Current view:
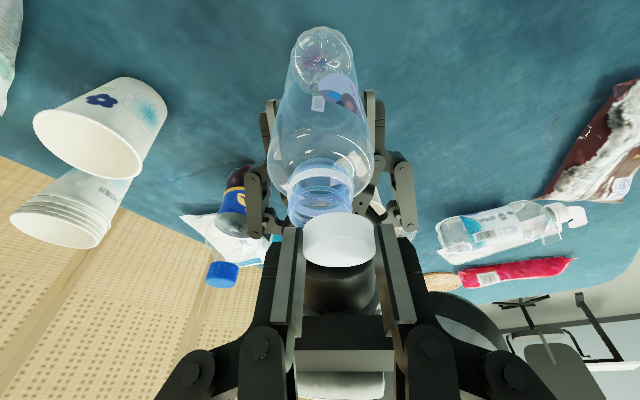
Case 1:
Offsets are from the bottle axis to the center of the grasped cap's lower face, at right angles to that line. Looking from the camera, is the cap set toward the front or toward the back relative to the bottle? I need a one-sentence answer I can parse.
It is set toward the back.
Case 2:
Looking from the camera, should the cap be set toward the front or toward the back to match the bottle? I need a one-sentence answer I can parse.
It should be set toward the front.
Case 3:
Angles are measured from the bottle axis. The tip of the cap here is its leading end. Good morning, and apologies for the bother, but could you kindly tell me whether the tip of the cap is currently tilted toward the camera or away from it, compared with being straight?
Toward
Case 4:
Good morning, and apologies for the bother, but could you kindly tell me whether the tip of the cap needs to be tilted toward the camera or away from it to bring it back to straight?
Away
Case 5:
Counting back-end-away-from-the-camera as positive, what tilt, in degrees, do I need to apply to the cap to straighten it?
-5 degrees
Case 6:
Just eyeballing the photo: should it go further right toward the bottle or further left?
It should go further left.
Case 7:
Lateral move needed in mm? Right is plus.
-8 mm
